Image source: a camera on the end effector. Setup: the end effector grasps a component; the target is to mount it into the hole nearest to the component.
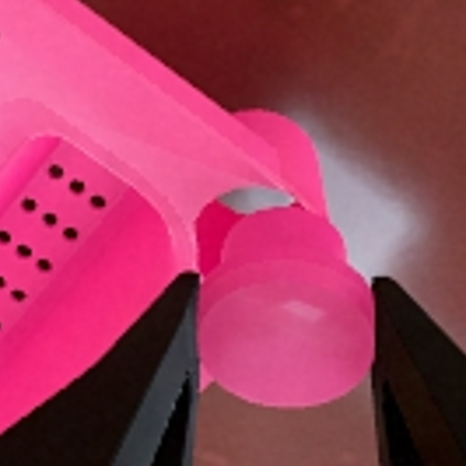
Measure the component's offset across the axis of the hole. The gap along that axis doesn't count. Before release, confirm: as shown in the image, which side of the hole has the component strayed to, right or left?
Right
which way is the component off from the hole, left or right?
right
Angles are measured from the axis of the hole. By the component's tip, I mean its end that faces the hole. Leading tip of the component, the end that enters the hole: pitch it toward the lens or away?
Away
